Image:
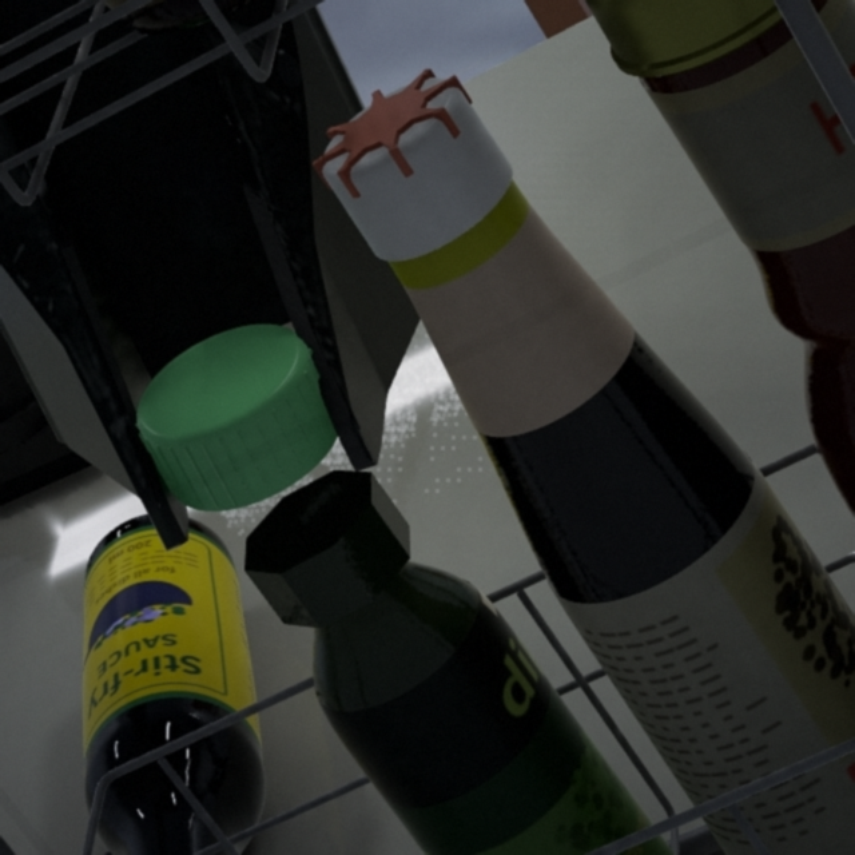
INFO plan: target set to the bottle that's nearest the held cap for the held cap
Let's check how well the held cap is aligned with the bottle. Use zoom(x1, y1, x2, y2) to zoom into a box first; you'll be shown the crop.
zoom(150, 370, 440, 660)
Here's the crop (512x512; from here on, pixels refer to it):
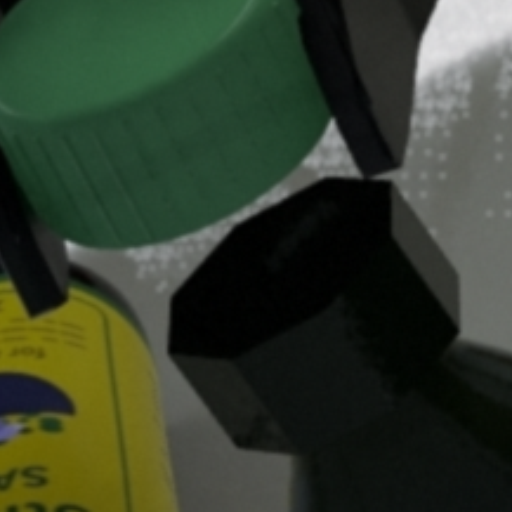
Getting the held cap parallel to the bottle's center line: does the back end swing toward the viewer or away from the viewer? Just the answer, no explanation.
away
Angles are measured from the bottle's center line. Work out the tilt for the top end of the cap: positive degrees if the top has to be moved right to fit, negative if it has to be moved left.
-6°
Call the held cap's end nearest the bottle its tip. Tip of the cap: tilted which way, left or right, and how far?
6° to the left
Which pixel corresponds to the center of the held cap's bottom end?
[190, 142]
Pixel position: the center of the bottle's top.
[277, 266]
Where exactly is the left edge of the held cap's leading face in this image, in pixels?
[43, 226]
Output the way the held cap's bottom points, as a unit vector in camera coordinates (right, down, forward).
[0.38, 0.76, 0.52]
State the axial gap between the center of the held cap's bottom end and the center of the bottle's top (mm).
18.0 mm
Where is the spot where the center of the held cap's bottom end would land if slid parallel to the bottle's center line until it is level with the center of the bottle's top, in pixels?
[275, 263]
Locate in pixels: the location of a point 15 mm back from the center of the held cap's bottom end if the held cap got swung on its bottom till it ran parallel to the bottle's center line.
[117, 39]
